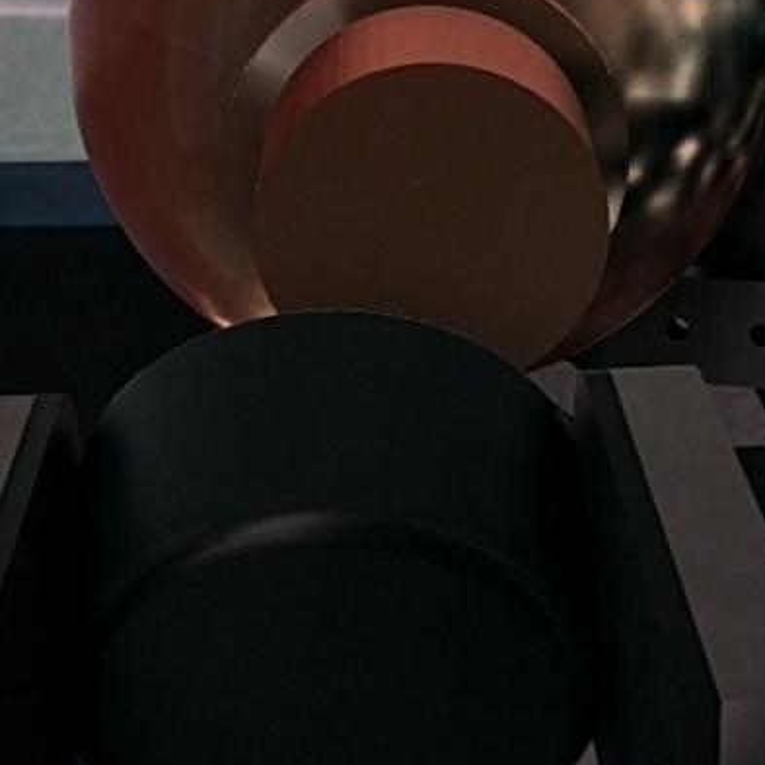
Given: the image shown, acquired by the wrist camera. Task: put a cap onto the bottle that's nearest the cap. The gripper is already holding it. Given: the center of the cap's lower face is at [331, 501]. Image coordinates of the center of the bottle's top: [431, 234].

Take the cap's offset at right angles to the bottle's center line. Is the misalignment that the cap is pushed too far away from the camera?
Yes

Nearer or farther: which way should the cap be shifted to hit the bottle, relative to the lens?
Nearer

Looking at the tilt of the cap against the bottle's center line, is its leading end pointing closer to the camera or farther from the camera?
closer

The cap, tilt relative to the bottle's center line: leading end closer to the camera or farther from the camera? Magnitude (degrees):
closer, 15°

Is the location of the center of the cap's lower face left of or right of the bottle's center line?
left
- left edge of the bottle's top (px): [251, 235]
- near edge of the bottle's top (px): [431, 61]
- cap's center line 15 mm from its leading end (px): [332, 695]
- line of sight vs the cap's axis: 45°
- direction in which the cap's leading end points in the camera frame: [-0.01, -0.62, 0.78]
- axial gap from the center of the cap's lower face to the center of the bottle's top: 24.1 mm
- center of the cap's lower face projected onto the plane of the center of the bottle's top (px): [338, 332]
